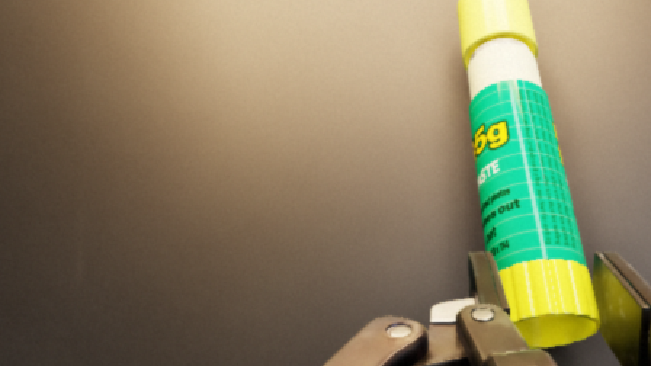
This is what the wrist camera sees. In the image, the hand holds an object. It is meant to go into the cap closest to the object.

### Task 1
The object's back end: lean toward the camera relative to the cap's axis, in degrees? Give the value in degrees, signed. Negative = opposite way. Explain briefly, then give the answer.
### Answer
If it were straight, the object would be seen about 51° from end-on
It's seen about 46° from end-on
Its back end leans 51 - 46 = 5° toward the camera, so its leading end points away from the camera
Final answer: 5
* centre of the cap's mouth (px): (500, 58)
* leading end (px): (500, 60)
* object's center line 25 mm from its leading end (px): (508, 107)
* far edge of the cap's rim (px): (503, 78)
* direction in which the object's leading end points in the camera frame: [-0.04, -0.82, 0.57]
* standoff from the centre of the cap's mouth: 1.5 mm
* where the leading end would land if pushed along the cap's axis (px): (499, 57)
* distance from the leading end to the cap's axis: 0.5 mm
